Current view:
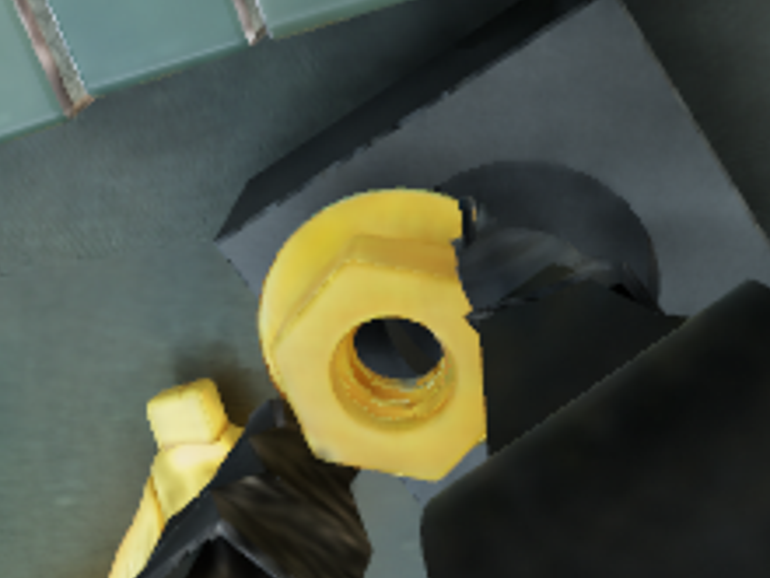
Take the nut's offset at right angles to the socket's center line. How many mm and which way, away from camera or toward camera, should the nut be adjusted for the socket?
1.7 mm away from the camera.
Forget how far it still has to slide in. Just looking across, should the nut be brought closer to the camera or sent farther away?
farther away
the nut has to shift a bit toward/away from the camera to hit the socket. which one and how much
away, 1.7 mm
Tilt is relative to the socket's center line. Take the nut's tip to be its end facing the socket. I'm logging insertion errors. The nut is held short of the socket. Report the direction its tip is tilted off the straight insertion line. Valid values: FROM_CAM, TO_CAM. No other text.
FROM_CAM
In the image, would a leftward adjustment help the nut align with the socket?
No
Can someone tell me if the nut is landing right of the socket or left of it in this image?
It's landing left of it.
